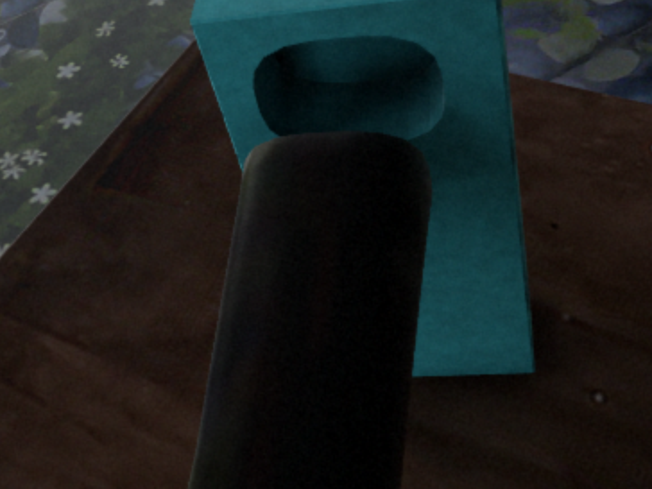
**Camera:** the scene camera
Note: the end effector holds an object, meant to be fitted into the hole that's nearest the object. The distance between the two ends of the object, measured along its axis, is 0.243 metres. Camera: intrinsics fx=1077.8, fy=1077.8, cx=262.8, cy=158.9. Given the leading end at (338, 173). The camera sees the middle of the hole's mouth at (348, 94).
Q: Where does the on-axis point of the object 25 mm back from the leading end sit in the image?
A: (322, 300)
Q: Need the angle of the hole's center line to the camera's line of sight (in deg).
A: 42
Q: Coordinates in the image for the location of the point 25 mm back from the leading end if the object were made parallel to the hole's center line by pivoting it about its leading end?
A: (327, 301)
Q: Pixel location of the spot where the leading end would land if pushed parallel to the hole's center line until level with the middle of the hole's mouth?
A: (344, 112)
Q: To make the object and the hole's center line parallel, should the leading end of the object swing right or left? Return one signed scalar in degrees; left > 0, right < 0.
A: 2
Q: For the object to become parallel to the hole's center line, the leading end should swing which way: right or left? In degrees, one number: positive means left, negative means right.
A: 2
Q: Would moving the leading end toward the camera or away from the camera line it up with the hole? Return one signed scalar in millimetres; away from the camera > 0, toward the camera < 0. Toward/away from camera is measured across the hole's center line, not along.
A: -4
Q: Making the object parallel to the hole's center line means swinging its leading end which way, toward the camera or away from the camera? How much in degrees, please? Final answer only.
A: 0°
